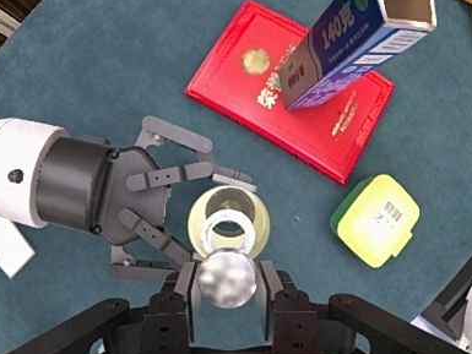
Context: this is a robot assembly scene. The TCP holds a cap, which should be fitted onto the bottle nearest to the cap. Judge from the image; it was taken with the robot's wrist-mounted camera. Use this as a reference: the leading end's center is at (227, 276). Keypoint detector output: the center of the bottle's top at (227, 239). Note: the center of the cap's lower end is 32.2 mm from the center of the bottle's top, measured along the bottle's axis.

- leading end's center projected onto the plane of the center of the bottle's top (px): (228, 261)
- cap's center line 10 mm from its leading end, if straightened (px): (227, 281)
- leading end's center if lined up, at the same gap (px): (227, 250)
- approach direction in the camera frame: [0.03, -0.14, 0.99]
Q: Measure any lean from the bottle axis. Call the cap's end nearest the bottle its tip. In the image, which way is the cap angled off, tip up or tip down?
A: Tip down
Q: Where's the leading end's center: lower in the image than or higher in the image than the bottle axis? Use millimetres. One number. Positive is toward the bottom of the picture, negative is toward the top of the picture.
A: 13
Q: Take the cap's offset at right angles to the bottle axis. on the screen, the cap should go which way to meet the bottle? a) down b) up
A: b
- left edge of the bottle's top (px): (205, 239)
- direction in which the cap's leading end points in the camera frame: [0.02, 0.02, 1.00]
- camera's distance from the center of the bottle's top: 19.3 cm
